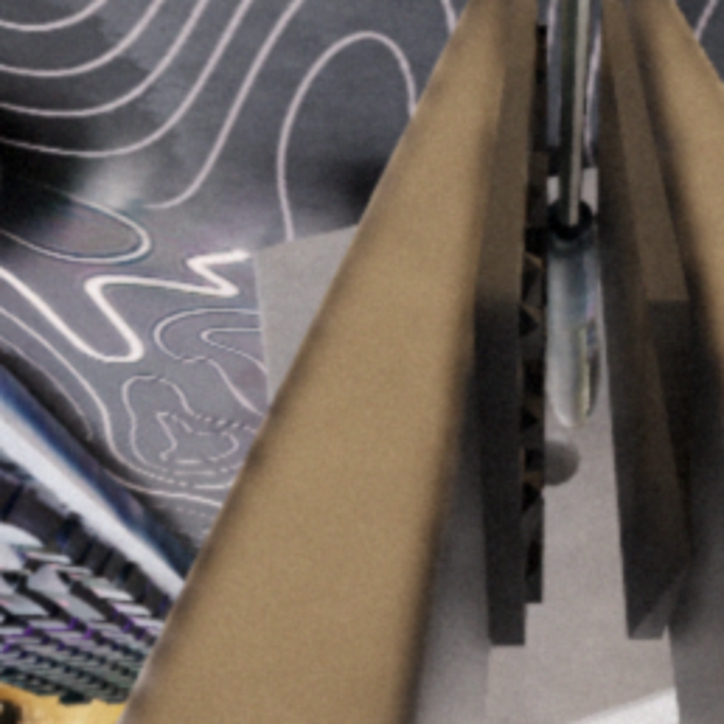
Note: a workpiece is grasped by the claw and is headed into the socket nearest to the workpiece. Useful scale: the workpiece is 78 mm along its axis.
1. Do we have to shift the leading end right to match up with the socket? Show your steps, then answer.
Leading end at (574, 410), socket at (552, 458)
Gap along the axis ≈ 9.7 mm
Pushed straight in, it lands at (574, 436)
Its miss has a component of 23.2 px right
Scale that way ≈ 7.04 px/mm
Offset = 23.2 / 7.04 = 3.3 mm
=> No
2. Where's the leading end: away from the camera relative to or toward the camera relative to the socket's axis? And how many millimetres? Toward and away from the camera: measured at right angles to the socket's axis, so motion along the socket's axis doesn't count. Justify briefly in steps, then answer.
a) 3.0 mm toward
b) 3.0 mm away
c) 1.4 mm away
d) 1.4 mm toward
Leading end at (574, 410), socket at (552, 458)
Gap along the axis ≈ 9.7 mm
Pushed straight in, it lands at (574, 436)
Its miss has a component of 20.5 px away from the camera
Scale that way ≈ 6.91 px/mm
Offset = 20.5 / 6.91 = 3.0 mm
=> b
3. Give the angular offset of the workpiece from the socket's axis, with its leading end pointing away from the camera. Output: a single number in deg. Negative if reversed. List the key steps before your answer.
If it were straight, the workpiece would be seen about 22° from end-on
It's seen about 23° from end-on
Its tail end leans 23 - 22 = 1° away from the camera, so its leading end points toward the camera
=> -1
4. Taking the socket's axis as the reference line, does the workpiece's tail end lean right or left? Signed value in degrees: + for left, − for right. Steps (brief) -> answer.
Leading end at (574, 410)
50 mm back along its center line: (573, 187)
If it were straight, that would be at (572, 197)
The difference has a component of 2.4 px right
At about 11.02 px/mm, that's 2.4 / 11.02 = 0.2 mm
Its tail end leans asin(0.2 / 50) = 0° that way
=> 0
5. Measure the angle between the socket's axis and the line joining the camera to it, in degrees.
19°
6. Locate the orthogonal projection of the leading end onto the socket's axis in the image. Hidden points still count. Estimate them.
(550, 433)
